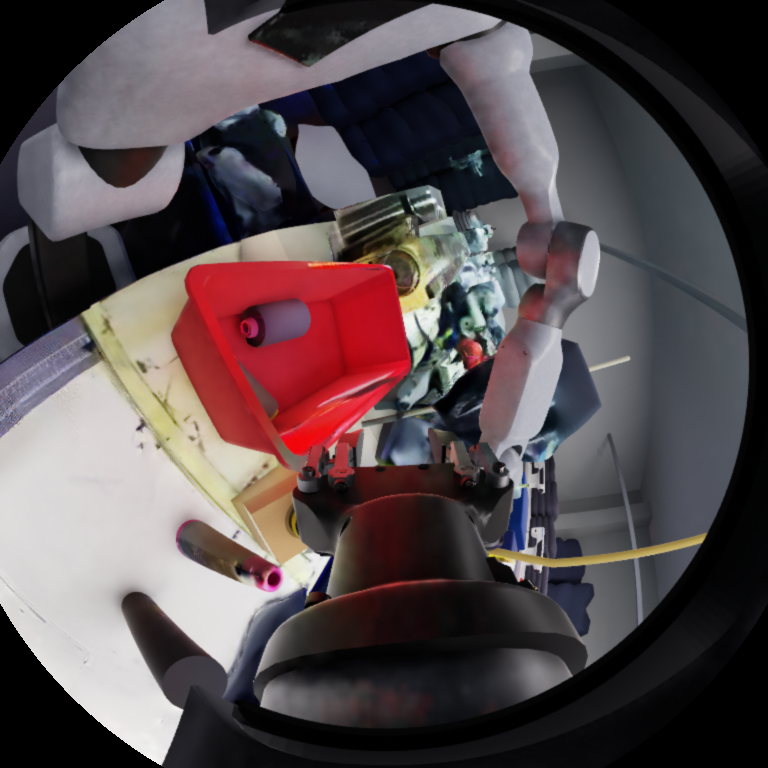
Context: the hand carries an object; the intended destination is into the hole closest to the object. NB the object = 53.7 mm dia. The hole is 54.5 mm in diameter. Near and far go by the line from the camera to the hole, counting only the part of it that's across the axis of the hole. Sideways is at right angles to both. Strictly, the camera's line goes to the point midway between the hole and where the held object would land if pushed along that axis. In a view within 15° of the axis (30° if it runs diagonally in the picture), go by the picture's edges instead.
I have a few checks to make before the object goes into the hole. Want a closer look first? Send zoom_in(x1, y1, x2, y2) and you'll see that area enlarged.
zoom_in(270, 470, 370, 570)
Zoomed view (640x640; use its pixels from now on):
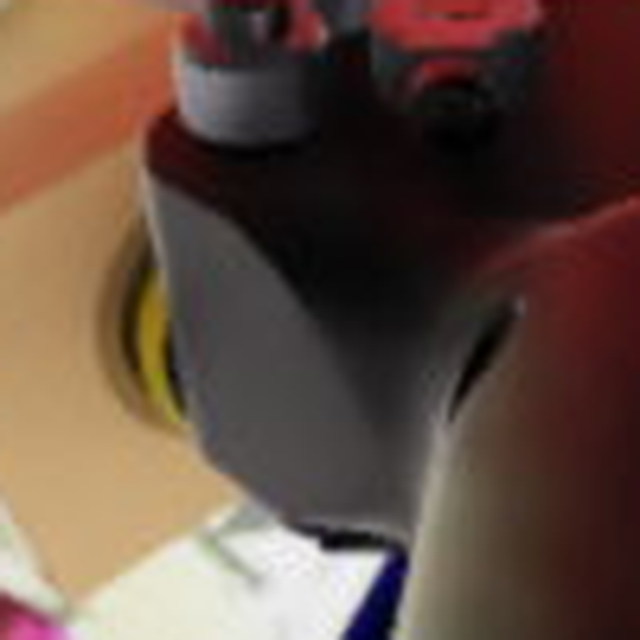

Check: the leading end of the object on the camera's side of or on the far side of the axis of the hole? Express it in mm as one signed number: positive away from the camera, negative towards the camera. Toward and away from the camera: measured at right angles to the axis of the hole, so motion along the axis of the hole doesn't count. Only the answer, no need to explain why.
-0.2

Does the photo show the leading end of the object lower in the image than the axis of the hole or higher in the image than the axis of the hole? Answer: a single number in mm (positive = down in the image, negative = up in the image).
0.7

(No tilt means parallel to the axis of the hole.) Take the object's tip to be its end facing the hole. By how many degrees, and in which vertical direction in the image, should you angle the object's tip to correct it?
7° up

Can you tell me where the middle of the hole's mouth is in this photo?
(236, 304)

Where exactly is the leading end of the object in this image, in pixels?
(250, 320)

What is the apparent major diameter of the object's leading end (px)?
252 px

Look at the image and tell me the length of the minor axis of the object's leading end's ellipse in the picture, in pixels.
206 px

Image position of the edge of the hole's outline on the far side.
(312, 366)

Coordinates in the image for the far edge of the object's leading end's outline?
(329, 382)

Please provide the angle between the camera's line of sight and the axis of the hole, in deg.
39 deg

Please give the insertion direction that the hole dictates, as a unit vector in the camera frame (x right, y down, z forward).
[-0.68, -0.07, 0.73]

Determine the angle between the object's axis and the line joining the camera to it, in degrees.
38 deg

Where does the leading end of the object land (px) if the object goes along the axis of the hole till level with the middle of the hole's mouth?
(234, 306)
